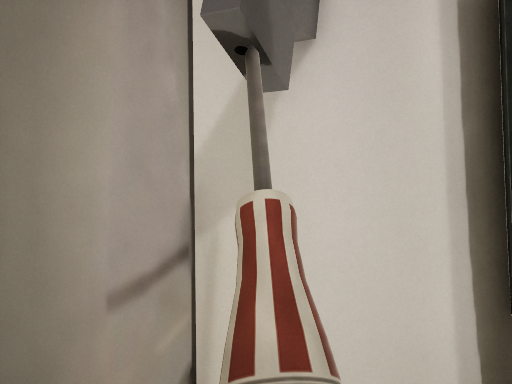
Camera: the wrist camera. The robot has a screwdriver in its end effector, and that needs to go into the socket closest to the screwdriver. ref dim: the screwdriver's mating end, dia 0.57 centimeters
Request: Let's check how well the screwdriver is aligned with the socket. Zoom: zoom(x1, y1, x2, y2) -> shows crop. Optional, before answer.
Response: zoom(210, 0, 340, 130)
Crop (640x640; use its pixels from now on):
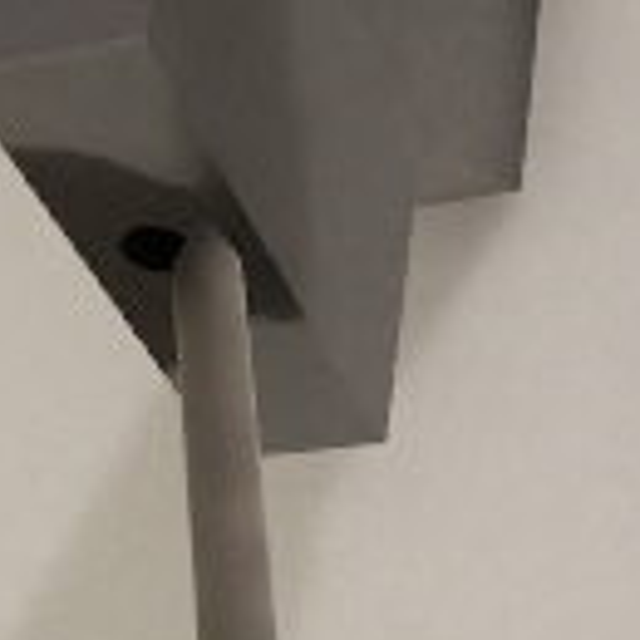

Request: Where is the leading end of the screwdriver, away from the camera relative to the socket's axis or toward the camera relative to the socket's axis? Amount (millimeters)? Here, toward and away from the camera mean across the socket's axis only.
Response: Toward, 6.4 mm

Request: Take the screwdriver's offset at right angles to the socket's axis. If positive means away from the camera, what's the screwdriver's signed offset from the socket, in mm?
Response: -6.4 mm

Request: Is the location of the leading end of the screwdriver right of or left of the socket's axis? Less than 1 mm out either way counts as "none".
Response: Right

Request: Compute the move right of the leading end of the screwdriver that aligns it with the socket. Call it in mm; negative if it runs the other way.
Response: -3.3

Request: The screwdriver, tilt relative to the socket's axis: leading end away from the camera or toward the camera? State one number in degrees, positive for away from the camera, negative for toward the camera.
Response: +19

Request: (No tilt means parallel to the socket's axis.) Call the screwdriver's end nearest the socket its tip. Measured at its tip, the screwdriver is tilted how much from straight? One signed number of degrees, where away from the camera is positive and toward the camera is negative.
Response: +19°

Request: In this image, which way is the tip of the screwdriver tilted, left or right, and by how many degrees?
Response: Left, 8 degrees

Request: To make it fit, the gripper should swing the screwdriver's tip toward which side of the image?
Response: Right
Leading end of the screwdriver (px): [202, 216]
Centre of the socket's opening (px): [156, 249]
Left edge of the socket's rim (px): [119, 242]
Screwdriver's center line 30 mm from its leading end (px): [221, 467]
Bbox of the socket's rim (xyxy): [119, 226, 193, 272]
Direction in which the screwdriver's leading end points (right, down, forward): [-0.05, -0.81, 0.59]
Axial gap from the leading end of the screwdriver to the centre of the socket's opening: 0.7 mm
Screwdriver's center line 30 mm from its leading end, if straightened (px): [152, 540]
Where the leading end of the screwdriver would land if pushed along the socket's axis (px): [203, 209]
